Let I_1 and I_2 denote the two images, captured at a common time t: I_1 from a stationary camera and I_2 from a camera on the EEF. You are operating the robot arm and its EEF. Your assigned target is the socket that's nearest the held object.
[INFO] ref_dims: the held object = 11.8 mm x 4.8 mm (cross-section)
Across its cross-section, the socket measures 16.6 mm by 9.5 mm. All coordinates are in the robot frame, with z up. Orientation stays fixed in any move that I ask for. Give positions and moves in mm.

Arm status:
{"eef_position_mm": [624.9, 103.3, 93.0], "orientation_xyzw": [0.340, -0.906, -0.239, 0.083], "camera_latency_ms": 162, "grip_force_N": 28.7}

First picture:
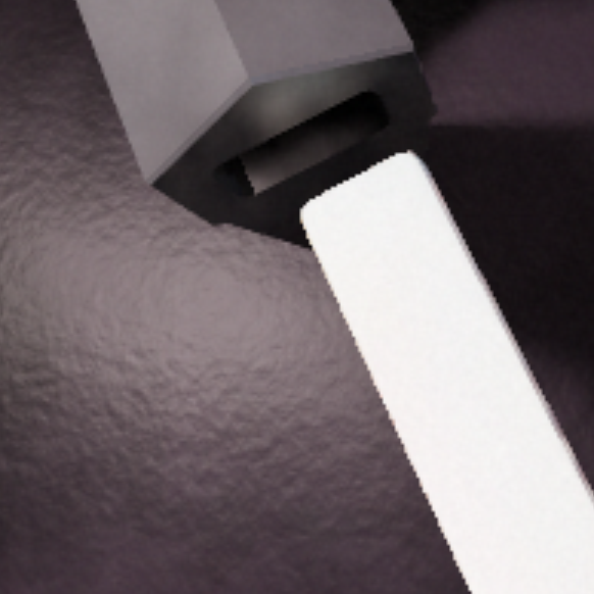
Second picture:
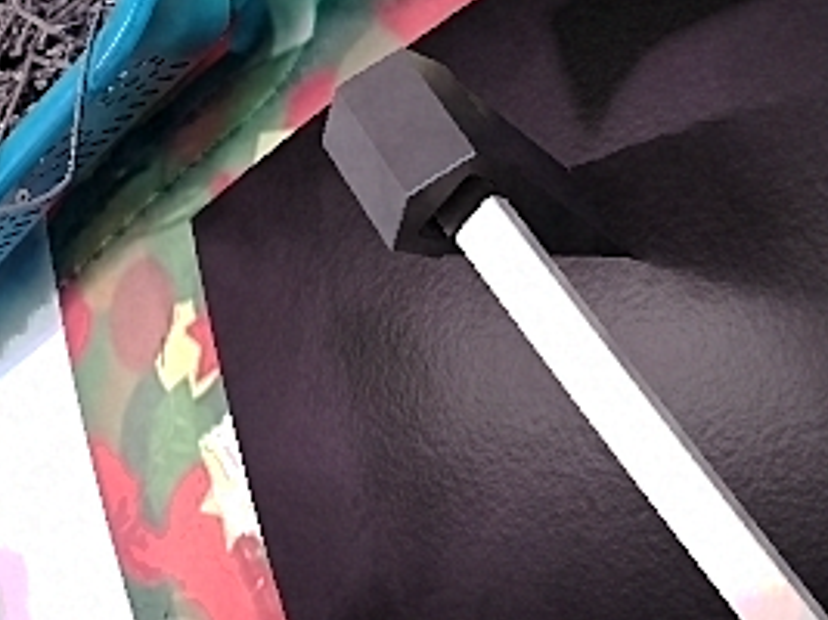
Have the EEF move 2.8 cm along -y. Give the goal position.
[624.9, 75.3, 93.0]
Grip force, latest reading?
28.7 N
